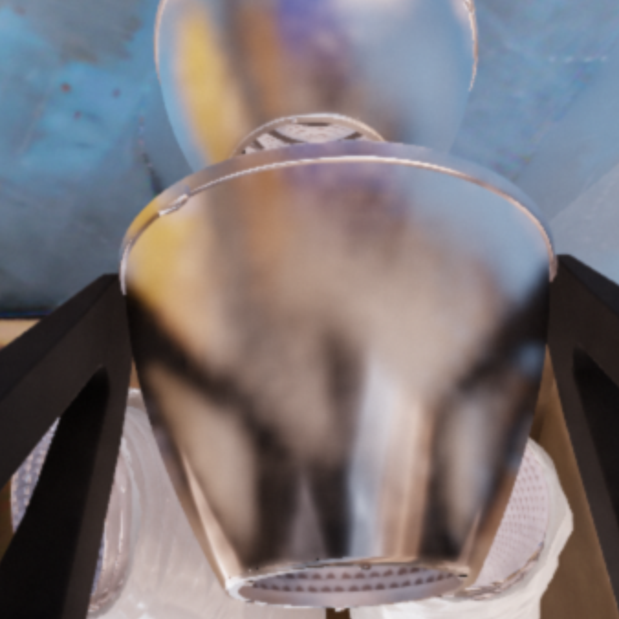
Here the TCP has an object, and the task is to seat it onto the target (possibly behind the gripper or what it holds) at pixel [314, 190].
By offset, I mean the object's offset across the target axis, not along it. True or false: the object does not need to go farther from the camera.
True
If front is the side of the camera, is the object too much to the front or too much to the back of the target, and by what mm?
Too much to the back, 11 mm.
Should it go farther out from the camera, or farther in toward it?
Farther in toward the camera, 11 mm.
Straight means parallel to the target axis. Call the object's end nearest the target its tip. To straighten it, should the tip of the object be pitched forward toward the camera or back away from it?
The tip should be pitched back away from the camera.
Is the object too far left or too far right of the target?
right
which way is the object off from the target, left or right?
right
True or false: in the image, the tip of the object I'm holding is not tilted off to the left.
False
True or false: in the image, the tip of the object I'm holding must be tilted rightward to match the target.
True
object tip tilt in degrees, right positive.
-2
